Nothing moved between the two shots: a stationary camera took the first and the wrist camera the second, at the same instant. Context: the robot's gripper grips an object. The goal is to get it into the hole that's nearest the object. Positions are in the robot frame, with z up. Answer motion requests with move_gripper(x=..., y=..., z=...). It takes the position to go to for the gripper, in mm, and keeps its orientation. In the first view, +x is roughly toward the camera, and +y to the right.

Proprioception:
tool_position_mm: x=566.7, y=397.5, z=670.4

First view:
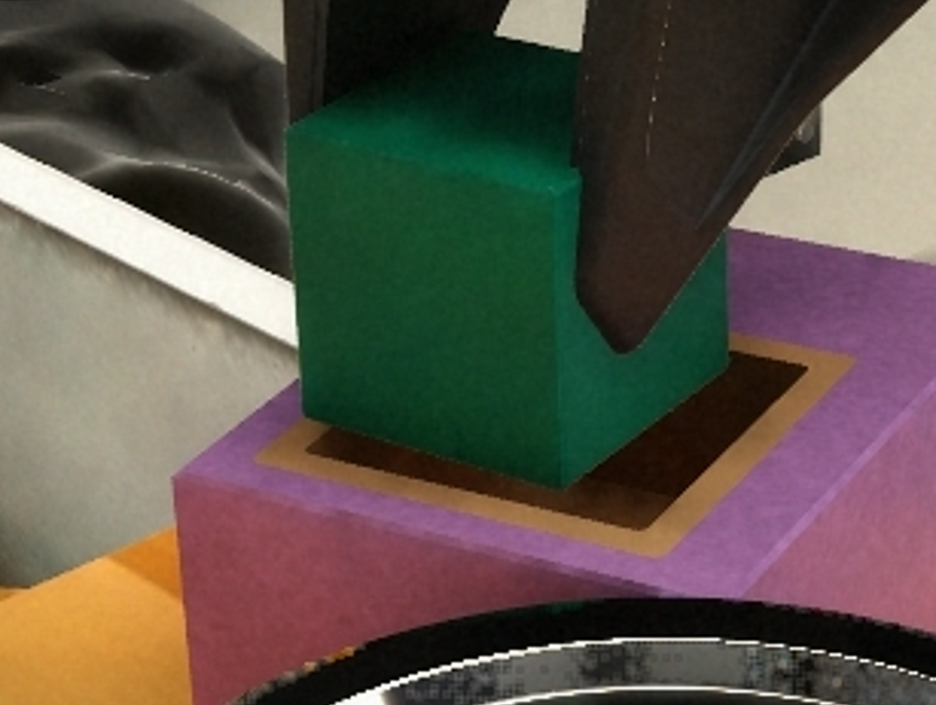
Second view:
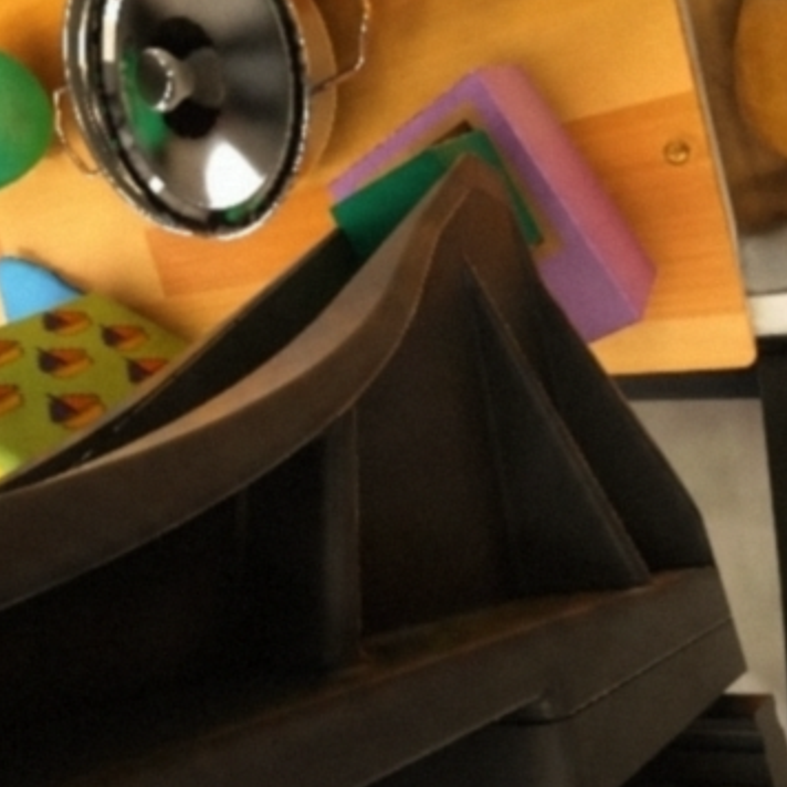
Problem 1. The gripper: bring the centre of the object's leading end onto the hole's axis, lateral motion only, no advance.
move_gripper(x=568.9, y=401.5, z=670.4)
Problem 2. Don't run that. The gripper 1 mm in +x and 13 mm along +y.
move_gripper(x=567.7, y=410.5, z=670.4)
